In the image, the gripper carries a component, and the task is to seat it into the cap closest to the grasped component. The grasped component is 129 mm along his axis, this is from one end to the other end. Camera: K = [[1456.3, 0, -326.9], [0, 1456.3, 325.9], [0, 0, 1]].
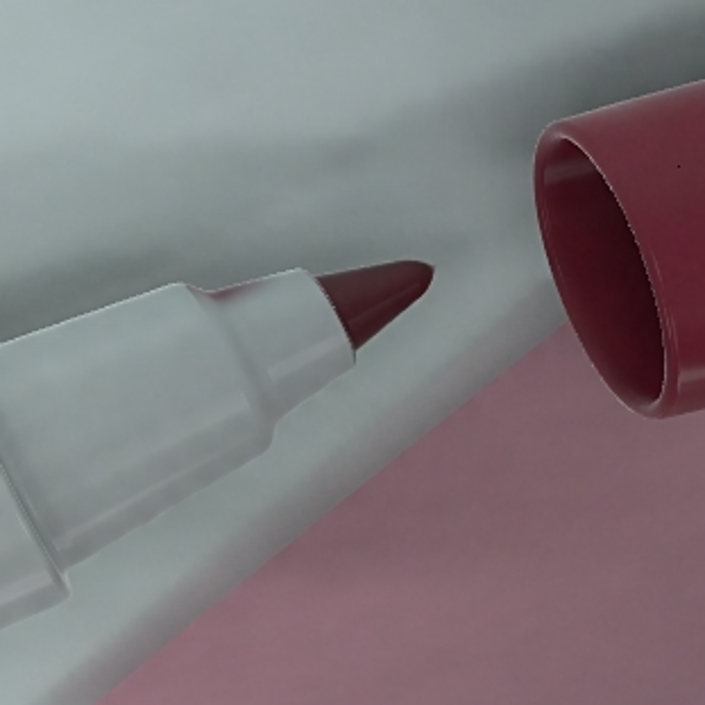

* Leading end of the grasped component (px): (436, 265)
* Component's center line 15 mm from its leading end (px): (173, 388)
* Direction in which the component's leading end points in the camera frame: [0.87, -0.45, -0.21]
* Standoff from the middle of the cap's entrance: 6.1 mm
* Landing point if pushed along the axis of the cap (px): (560, 231)
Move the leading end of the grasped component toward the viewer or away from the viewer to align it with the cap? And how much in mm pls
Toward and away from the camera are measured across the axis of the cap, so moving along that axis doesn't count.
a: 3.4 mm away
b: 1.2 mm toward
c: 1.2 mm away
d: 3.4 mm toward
d
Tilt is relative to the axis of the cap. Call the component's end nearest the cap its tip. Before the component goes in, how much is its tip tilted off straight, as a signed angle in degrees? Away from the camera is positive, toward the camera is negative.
+3°
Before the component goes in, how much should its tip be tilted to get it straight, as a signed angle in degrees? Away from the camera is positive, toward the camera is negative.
-3°
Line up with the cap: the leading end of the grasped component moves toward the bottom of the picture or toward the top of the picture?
Down
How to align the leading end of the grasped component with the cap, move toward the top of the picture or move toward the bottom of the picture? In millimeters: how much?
2.4 mm down
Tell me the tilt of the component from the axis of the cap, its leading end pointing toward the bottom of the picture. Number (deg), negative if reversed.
-10
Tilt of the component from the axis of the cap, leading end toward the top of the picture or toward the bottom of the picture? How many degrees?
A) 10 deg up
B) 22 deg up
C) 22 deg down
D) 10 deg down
A
